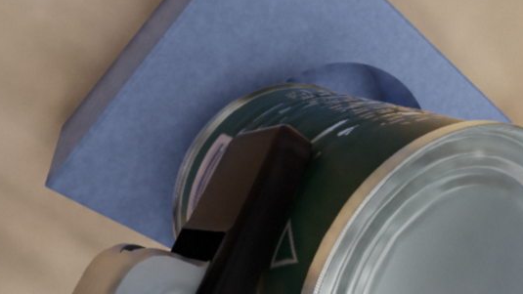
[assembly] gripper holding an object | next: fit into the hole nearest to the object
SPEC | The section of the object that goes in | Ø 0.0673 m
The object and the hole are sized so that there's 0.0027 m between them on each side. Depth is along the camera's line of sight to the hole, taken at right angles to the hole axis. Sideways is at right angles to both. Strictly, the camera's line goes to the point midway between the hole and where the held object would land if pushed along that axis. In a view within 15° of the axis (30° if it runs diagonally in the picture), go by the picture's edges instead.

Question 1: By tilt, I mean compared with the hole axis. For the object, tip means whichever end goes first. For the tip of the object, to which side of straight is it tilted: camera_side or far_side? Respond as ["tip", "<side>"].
["tip", "far_side"]

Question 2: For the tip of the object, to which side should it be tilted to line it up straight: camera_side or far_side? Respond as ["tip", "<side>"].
["tip", "camera_side"]

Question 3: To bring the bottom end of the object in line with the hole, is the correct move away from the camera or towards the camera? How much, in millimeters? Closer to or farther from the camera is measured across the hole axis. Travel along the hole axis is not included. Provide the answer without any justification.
13.3 mm away

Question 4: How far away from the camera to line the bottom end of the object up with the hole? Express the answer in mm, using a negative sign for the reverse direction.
13.3

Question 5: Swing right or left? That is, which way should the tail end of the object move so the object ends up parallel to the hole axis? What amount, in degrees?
11.1 degrees left

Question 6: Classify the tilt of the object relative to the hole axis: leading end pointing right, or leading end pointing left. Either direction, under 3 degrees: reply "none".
Left

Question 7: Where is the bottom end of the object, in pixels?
x=287, y=194

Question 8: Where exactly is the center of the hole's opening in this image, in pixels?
x=336, y=167

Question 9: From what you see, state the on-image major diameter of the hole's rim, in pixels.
217

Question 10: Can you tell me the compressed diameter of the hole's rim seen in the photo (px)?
181

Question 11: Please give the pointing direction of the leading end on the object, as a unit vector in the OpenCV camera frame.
[-0.50, -0.09, 0.86]

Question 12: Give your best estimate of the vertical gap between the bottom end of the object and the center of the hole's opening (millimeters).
14.2

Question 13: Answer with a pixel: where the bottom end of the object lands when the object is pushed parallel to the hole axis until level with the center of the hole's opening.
x=274, y=175
